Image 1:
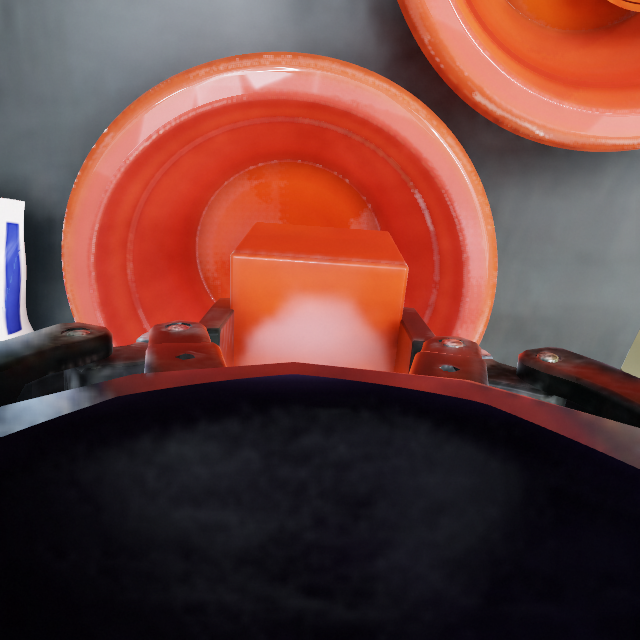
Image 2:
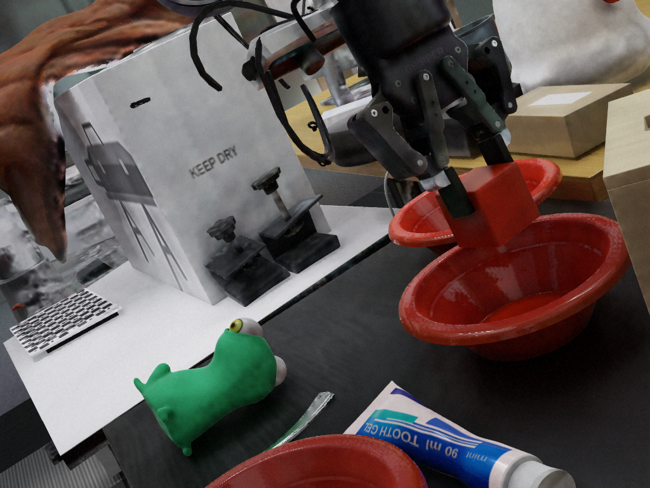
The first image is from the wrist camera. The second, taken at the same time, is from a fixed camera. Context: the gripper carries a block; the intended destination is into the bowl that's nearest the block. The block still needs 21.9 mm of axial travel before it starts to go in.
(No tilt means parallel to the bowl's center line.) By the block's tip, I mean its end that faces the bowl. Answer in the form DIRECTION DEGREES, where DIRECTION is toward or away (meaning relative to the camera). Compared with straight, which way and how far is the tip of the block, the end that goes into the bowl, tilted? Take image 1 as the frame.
away 4

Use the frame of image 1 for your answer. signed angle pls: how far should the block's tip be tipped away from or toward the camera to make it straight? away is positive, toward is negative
-4°
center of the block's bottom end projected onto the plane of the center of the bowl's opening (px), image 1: (318, 270)
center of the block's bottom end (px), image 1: (317, 291)
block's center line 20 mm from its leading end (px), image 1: (316, 310)
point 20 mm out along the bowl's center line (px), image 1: (275, 317)

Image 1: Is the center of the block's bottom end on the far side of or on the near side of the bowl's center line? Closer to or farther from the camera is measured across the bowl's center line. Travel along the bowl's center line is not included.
near side
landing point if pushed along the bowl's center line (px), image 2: (509, 257)
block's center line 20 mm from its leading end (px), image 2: (488, 209)
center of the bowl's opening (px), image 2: (508, 268)
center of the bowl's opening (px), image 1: (280, 296)
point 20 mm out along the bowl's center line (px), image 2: (498, 245)

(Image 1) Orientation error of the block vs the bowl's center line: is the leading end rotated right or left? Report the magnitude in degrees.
right, 1°
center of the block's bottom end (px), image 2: (499, 232)

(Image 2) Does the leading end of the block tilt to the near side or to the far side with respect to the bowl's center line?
near side
